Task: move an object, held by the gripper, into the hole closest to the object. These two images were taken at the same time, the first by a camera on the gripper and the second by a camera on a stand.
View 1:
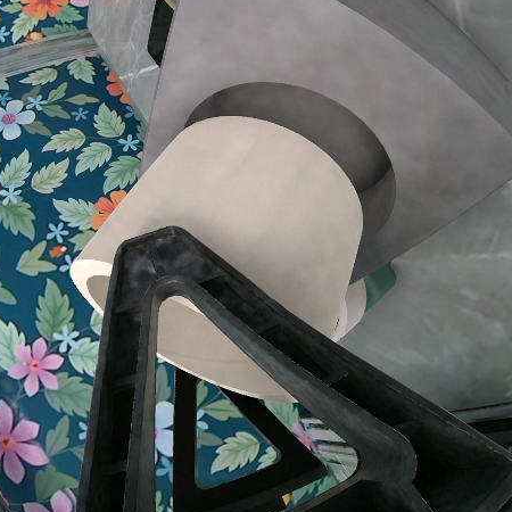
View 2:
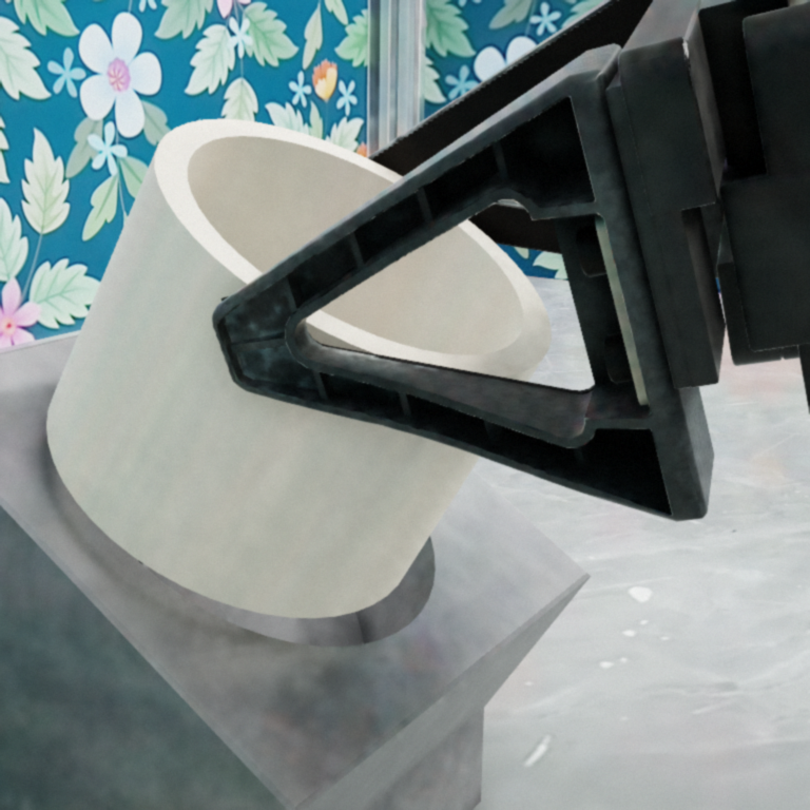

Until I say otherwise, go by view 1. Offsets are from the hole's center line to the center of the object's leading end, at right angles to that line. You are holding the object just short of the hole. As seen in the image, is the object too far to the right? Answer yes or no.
No
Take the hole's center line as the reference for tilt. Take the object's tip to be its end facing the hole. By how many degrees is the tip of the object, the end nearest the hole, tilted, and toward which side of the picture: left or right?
2° to the right
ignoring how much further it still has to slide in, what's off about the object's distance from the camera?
it's too far
